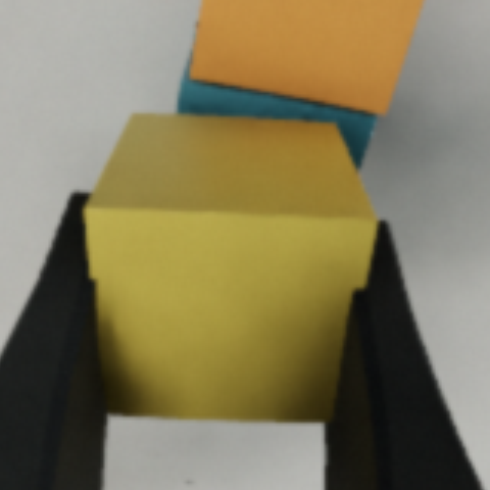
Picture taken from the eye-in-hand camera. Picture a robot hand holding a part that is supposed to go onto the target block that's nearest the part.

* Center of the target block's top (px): x=261, y=181
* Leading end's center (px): x=228, y=208
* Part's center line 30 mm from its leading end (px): x=226, y=293
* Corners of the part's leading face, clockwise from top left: x=131, y=112, x=336, y=122, x=312, y=291, x=136, y=284
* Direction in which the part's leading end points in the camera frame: [-0.05, -0.52, 0.85]
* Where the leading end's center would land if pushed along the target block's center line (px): x=230, y=188
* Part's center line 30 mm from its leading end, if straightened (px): x=220, y=314
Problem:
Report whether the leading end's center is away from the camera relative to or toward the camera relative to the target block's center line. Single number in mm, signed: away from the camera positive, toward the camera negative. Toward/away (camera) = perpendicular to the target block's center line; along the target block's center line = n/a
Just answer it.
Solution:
2.1
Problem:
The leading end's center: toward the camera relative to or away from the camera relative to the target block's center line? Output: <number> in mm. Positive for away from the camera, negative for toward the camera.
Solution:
2.1
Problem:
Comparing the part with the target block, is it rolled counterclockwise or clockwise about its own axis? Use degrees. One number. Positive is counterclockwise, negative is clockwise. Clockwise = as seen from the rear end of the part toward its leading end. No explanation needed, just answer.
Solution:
7.0
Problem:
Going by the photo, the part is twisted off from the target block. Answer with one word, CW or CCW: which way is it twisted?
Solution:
CCW
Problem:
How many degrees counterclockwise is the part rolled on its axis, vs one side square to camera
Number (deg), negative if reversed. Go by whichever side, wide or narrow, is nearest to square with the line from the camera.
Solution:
-1.2
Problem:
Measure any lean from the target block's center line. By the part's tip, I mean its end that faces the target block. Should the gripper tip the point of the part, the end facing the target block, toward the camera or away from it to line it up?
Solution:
Toward the camera
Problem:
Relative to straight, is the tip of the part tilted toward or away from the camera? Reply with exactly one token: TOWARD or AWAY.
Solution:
AWAY
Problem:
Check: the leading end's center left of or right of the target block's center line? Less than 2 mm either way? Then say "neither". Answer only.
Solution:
Left
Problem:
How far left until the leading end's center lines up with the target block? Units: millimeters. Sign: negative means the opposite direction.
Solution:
-6.5
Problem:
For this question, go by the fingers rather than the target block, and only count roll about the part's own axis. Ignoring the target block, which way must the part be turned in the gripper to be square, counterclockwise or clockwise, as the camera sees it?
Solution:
It must be turned clockwise in the gripper.
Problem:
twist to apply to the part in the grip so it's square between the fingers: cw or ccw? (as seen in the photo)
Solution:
cw
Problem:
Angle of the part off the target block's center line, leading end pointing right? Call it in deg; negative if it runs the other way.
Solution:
-1.9
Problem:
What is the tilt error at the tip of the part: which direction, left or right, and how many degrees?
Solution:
Left, 1.9°
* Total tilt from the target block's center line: 8.8°
